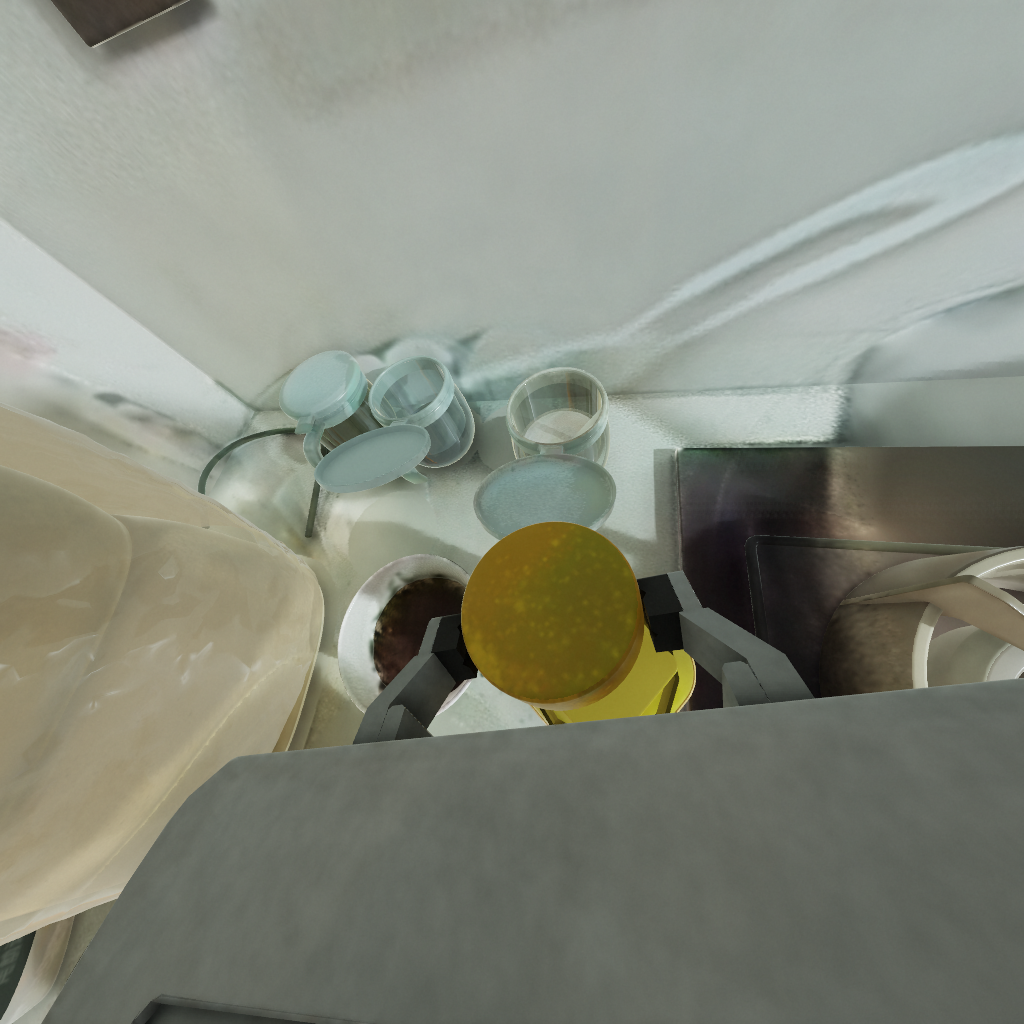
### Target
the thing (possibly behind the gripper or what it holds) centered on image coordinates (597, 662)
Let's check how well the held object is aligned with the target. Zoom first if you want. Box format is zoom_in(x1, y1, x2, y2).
zoom_in(350, 490, 730, 870)
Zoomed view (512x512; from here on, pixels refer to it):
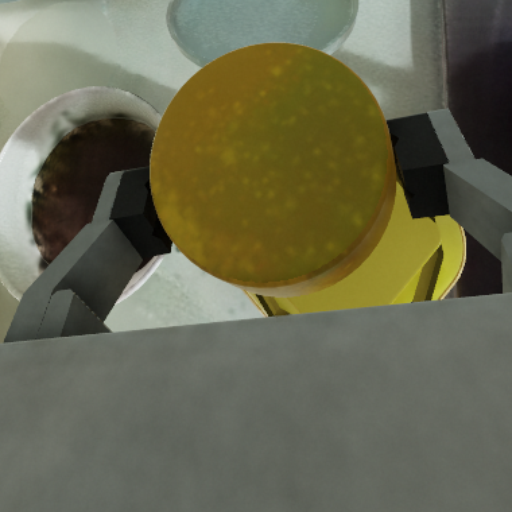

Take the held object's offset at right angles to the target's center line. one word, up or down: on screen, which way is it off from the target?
up

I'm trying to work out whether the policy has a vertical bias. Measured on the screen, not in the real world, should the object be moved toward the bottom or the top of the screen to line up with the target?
Bottom

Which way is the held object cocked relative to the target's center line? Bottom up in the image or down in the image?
down

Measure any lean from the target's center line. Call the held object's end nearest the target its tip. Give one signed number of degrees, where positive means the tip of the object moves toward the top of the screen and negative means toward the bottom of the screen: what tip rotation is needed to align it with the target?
9.7

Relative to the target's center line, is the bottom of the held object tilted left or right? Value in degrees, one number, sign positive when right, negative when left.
7.0

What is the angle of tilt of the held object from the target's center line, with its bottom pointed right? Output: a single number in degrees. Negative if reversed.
7.0
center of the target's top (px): (333, 233)
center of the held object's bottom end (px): (278, 170)
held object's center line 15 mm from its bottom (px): (264, 152)
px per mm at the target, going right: 3.7

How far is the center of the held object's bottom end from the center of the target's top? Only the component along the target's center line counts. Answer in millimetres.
Unclear from nearly end-on: about 0 to 13 mm. A look from the side would help.
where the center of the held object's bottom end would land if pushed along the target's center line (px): (280, 173)
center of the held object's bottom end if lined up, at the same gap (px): (333, 232)
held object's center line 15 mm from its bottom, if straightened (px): (271, 161)
